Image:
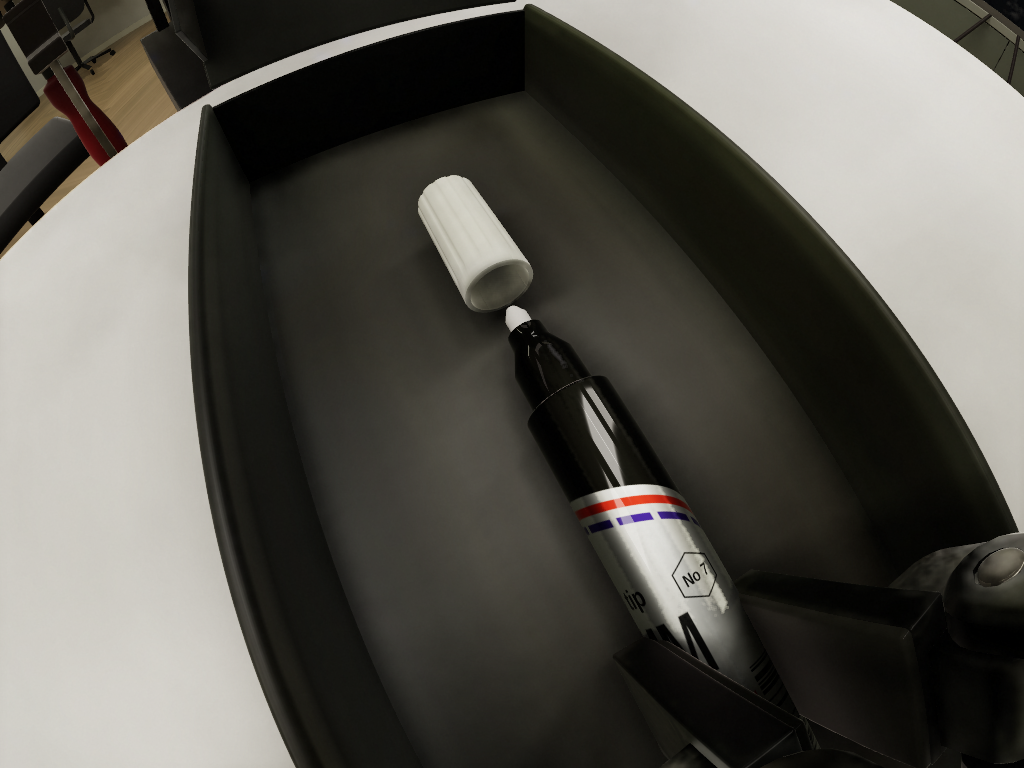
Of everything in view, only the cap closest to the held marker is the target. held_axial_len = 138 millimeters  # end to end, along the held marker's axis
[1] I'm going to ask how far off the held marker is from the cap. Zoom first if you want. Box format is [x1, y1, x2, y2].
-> [410, 220, 630, 440]
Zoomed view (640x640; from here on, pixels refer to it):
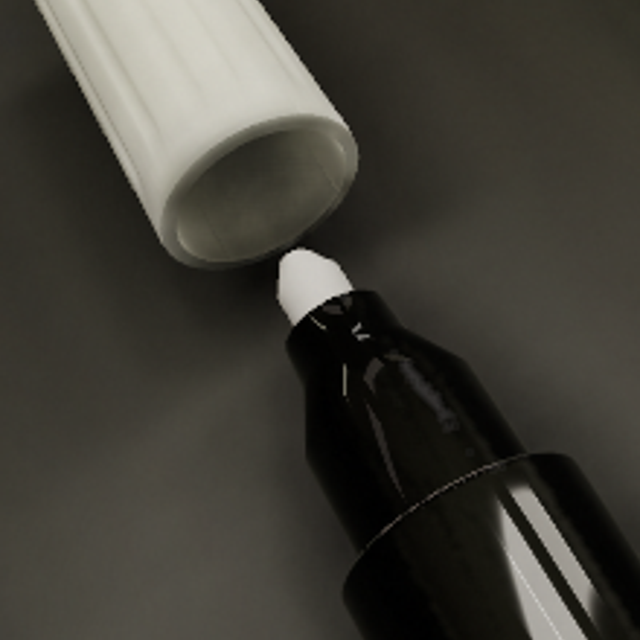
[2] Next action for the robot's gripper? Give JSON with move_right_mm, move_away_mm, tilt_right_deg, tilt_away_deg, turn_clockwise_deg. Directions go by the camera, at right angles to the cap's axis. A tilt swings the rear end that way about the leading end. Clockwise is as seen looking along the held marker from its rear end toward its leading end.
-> {"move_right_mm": 0.3, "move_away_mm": -1.5, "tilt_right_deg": -1, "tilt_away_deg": 0, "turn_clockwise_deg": 0}
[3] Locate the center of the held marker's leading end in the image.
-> (290, 254)
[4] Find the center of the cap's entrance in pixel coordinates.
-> (262, 197)
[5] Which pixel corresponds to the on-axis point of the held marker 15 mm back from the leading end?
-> (408, 445)
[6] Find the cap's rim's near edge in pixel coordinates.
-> (233, 149)
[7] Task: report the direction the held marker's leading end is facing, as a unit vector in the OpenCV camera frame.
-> [-0.45, -0.80, 0.41]
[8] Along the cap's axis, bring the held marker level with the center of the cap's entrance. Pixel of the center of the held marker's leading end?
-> (265, 212)
